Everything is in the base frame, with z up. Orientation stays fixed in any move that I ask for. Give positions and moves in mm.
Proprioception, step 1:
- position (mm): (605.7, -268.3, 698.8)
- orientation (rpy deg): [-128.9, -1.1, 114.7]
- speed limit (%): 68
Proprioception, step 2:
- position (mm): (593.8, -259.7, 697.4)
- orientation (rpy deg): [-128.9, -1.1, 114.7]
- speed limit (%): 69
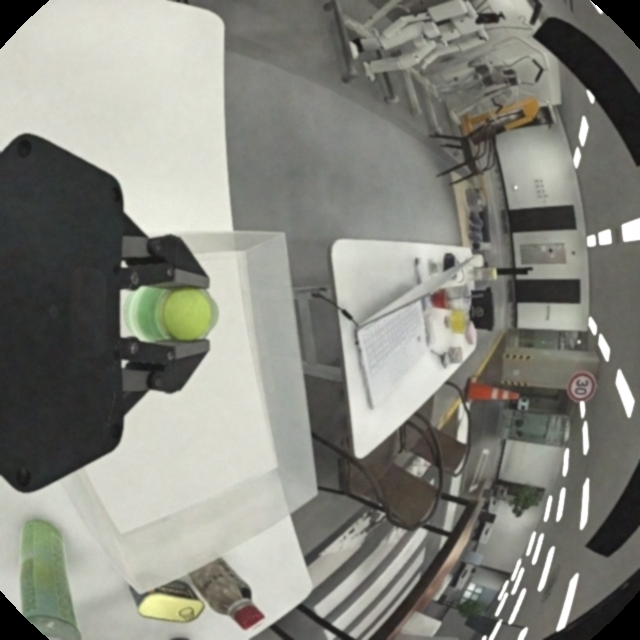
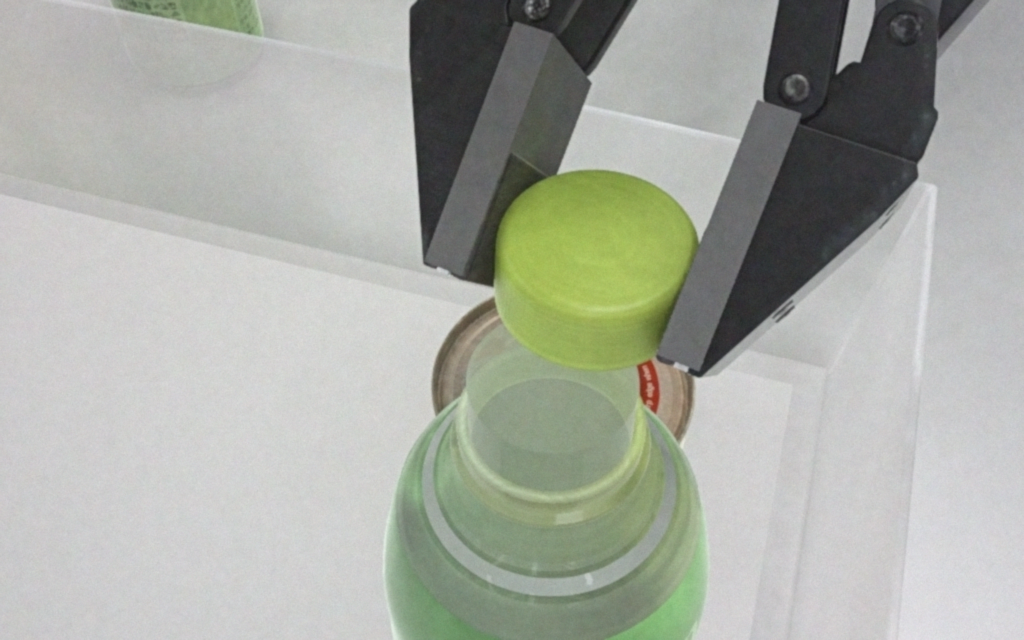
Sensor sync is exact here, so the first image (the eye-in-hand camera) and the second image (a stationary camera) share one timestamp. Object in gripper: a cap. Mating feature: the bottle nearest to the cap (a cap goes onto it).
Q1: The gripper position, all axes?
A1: (593.8, -259.7, 697.4)

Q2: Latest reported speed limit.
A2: 69%

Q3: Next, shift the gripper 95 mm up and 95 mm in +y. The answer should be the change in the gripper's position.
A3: (0.0, 95.0, 95.0)
